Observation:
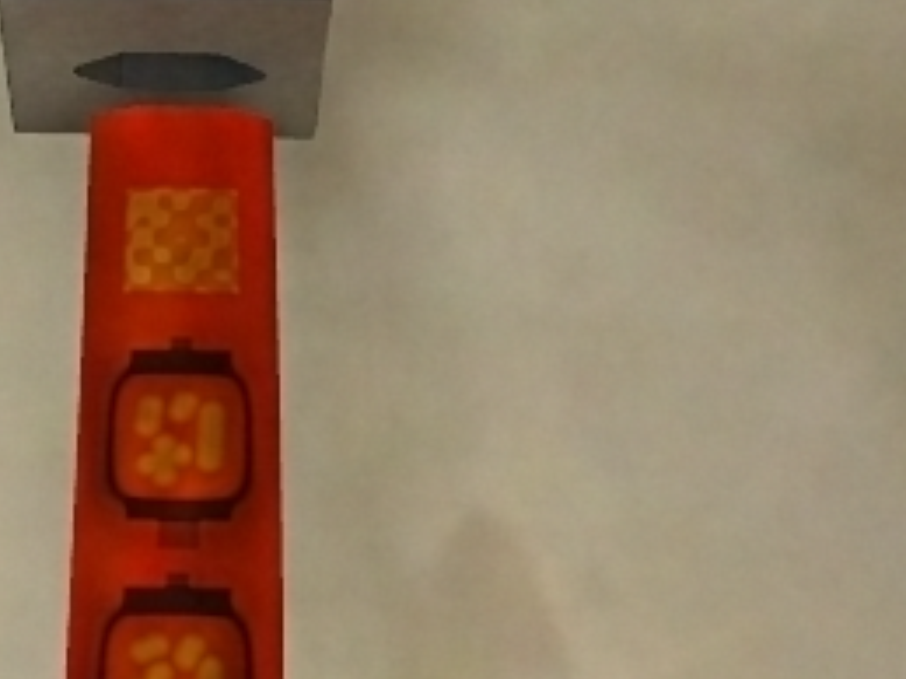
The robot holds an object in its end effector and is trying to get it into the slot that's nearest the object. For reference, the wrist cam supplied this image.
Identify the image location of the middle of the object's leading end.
(181, 115)
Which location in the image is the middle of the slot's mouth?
(170, 71)
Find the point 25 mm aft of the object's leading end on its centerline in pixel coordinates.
(179, 296)
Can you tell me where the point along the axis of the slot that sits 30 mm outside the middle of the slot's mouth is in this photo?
(162, 277)
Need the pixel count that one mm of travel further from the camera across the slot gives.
5.1
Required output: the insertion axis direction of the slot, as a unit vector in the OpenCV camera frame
[0.04, -0.87, 0.50]
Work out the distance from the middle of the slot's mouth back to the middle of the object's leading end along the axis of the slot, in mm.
7.0
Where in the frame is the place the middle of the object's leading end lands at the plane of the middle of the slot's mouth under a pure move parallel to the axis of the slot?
(183, 70)
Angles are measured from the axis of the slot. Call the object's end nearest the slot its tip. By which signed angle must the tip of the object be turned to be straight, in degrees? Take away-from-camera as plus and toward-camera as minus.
+3°
